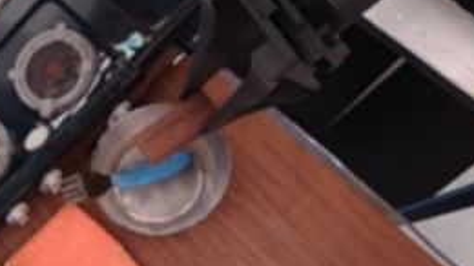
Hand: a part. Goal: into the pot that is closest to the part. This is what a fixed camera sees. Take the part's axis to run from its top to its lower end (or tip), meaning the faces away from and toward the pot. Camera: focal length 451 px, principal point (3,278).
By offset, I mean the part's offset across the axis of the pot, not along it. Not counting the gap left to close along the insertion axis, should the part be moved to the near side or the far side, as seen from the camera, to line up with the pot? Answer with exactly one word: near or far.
near
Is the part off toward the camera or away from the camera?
away from the camera
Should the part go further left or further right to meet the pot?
left
